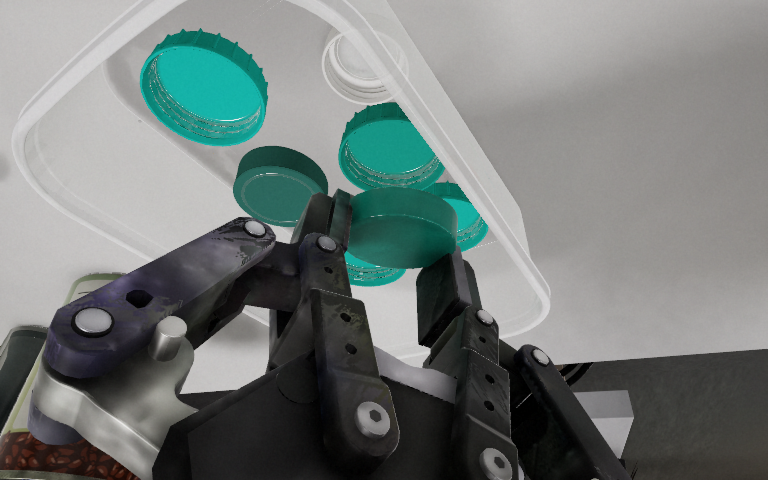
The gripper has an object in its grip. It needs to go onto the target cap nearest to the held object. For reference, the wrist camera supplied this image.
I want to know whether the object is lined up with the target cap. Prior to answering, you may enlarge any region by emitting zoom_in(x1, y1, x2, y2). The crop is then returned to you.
zoom_in(290, 70, 530, 310)
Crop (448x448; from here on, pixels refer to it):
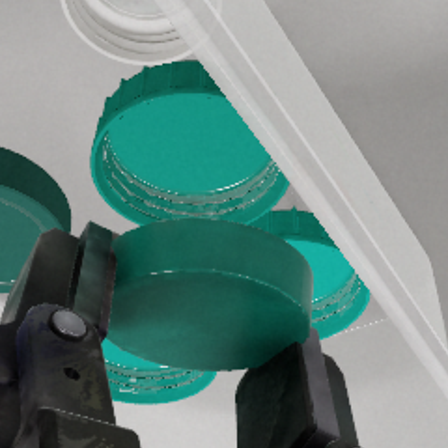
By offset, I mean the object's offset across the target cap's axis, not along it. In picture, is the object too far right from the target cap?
Yes
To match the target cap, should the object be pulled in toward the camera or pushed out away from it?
Pulled in
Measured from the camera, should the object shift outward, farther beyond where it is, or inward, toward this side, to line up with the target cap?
Inward
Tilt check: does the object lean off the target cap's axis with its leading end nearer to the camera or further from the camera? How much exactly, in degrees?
nearer, 8 deg
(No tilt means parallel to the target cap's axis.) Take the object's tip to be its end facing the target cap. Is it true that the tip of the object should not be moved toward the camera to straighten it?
Yes
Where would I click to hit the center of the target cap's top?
(191, 171)
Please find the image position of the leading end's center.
(204, 278)
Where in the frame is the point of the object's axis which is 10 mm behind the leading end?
(200, 325)
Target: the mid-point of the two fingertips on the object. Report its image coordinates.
(184, 310)
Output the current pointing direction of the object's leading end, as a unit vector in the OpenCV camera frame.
[0.09, -0.88, 0.46]
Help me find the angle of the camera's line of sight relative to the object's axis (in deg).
60 deg
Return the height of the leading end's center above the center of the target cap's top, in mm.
23.4 mm
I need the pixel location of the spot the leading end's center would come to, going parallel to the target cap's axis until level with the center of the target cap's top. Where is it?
(206, 189)
